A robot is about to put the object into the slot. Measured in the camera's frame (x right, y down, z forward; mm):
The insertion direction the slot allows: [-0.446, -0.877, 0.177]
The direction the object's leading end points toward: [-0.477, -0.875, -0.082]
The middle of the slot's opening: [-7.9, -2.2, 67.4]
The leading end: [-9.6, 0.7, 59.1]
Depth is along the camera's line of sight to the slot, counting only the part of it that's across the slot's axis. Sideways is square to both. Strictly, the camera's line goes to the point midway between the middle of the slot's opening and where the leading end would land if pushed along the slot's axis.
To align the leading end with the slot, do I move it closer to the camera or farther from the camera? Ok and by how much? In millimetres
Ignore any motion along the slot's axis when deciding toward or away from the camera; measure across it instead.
Farther, 7.5 mm
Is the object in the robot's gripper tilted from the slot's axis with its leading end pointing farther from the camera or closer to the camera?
Closer
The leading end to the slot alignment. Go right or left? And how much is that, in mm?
Right, 3.8 mm
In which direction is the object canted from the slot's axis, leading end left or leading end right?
Left
